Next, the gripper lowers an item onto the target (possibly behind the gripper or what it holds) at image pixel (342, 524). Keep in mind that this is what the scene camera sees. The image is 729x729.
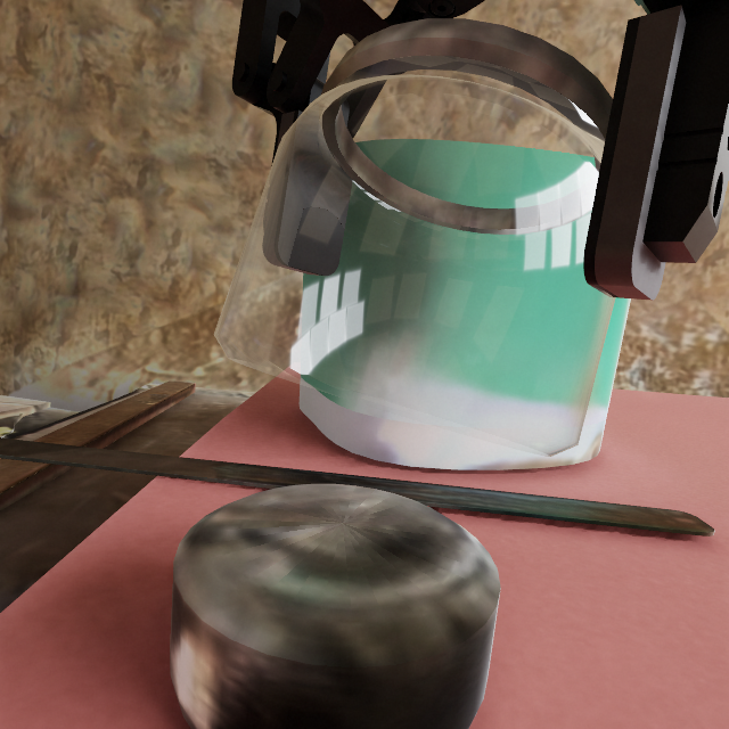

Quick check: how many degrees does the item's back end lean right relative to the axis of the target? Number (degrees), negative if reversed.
+11
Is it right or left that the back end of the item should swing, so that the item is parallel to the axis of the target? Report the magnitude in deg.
11 deg left
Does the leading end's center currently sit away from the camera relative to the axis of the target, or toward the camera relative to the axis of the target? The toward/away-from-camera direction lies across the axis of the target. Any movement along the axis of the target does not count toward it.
Toward
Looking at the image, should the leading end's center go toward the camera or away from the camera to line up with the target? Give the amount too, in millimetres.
1.2 mm away
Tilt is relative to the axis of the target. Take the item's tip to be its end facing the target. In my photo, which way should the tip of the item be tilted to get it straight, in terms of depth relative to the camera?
Away from the camera
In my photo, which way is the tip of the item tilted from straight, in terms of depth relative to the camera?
Toward the camera
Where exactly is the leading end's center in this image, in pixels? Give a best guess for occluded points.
[385, 408]
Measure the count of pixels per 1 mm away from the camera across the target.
2.1
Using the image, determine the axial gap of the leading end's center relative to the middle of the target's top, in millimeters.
27.7
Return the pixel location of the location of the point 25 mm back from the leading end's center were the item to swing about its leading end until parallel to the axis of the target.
[397, 290]
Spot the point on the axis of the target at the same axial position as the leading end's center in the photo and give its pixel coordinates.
[354, 403]
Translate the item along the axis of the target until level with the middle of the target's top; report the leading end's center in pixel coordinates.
[372, 529]
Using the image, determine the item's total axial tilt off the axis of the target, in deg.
18
